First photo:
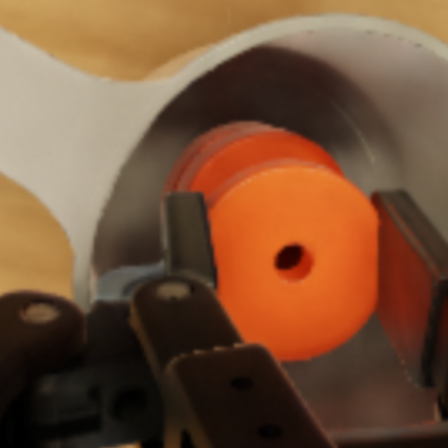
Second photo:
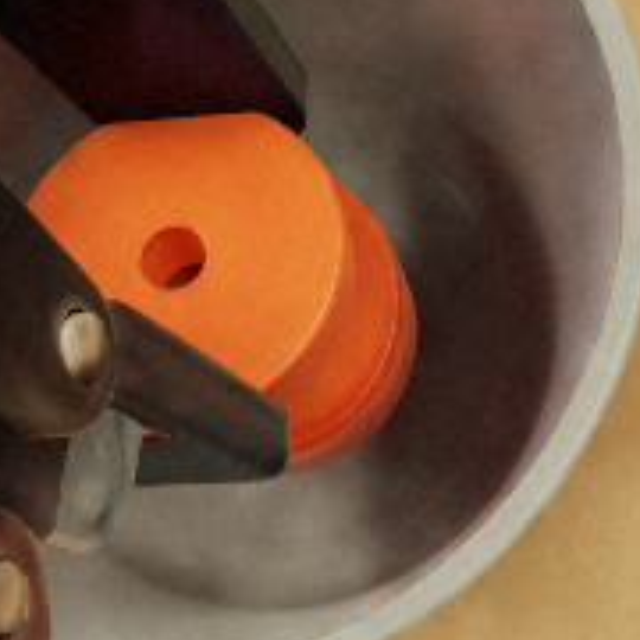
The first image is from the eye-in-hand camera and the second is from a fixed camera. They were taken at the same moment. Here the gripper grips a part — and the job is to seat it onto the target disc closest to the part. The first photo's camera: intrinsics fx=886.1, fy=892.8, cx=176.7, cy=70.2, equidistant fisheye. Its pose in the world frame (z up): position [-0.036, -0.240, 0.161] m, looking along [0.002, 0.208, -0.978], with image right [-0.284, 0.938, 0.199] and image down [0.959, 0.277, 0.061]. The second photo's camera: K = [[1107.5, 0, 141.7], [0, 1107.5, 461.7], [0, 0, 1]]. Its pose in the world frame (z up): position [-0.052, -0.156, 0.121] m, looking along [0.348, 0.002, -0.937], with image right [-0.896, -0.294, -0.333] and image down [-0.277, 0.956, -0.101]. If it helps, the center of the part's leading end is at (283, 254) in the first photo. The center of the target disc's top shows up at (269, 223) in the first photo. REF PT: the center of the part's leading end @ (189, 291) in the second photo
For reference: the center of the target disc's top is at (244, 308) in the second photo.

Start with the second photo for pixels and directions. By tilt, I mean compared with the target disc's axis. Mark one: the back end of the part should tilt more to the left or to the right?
left
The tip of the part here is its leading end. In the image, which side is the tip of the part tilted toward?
Left
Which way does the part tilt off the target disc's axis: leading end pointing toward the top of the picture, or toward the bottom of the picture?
Down
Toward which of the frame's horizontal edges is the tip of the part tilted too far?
Toward the bottom edge
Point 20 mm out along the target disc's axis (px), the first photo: (302, 248)
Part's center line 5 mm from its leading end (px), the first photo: (287, 260)
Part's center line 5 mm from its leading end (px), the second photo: (179, 273)
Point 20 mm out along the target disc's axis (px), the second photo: (196, 264)
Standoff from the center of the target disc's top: 9 mm
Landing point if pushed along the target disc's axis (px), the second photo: (211, 309)
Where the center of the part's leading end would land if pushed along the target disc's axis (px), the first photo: (269, 243)
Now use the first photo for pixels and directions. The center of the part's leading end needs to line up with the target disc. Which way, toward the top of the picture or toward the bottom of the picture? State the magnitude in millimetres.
4 mm up
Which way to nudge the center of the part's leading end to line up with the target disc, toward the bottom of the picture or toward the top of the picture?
Up
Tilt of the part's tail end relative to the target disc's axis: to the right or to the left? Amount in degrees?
8° left
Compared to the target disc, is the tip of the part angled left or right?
Right.
